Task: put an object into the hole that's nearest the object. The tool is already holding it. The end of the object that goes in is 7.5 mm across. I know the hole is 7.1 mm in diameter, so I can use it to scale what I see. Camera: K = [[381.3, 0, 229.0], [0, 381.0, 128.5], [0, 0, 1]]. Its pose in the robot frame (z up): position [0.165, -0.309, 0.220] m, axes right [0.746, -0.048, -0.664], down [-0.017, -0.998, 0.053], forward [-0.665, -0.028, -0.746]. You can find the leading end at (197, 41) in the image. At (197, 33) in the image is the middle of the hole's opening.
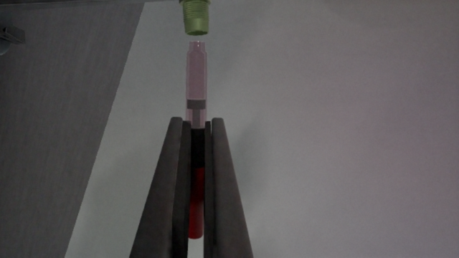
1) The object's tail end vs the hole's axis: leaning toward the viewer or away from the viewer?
Away

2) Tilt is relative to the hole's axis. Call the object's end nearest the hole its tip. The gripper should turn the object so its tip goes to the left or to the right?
So the tip goes to the left.

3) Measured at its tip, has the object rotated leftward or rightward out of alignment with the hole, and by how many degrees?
Rightward, 4.2°

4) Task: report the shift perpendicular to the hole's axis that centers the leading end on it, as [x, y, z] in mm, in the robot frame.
[-2.1, 0.0, -2.2]

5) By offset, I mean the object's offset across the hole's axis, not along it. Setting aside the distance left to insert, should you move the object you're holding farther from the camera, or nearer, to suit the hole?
Farther

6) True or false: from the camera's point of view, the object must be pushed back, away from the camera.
True

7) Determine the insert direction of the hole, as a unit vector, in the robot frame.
[0.00, 1.00, 0.01]

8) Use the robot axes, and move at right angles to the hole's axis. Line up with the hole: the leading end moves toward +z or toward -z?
-z
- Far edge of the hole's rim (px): (197, 35)
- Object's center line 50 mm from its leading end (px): (195, 182)
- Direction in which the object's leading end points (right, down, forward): [0.03, -0.98, -0.17]
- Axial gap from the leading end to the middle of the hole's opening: 3 mm
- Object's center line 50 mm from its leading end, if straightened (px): (205, 186)
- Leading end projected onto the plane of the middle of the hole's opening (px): (196, 31)
